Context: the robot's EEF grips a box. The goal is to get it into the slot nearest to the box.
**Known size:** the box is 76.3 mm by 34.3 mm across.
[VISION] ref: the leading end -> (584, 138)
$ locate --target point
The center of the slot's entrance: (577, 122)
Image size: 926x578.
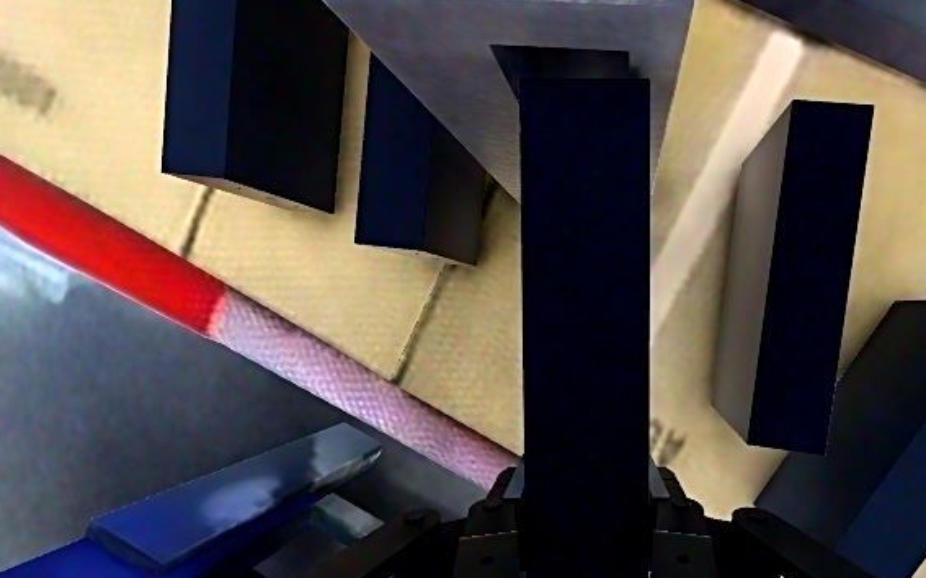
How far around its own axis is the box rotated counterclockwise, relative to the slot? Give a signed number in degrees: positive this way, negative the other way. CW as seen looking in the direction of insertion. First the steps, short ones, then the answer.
Across its leading end, its midline runs from (536, 138) to (633, 138)
Matched to the slot, that would run from (537, 140) to (633, 136)
So it's rolled about 6° clockwise
=> -6
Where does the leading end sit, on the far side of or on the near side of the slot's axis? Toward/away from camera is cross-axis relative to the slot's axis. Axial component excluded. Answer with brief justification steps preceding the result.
Leading end at (584, 138), slot at (577, 122)
Gap along the axis ≈ 4.0 mm
Pushed straight in, it lands at (586, 127)
Its miss has a component of 3.4 px to the far side
Scale that way ≈ 1.31 px/mm
Offset = 3.4 / 1.31 = 2.6 mm
=> far side
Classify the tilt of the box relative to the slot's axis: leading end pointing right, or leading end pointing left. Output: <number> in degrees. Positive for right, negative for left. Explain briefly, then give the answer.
Leading end at (584, 138)
50 mm back along its center line: (585, 279)
If it were straight, that would be at (569, 278)
The difference has a component of 15.8 px right
At about 2.77 px/mm, that's 15.8 / 2.77 = 5.7 mm
Its back end leans asin(5.7 / 50) = 7° that way, so its leading end points left
=> -7
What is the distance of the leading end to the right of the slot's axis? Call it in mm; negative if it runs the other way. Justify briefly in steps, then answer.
Leading end at (584, 138), slot at (577, 122)
Gap along the axis ≈ 4.0 mm
Pushed straight in, it lands at (586, 127)
Its miss has a component of 9.6 px right
Scale that way ≈ 2.85 px/mm
Offset = 9.6 / 2.85 = 3.4 mm
=> 3.4
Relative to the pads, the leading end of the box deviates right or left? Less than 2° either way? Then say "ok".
ok
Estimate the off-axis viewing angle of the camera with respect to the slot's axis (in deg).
65
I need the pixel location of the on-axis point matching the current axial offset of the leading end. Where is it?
(575, 134)
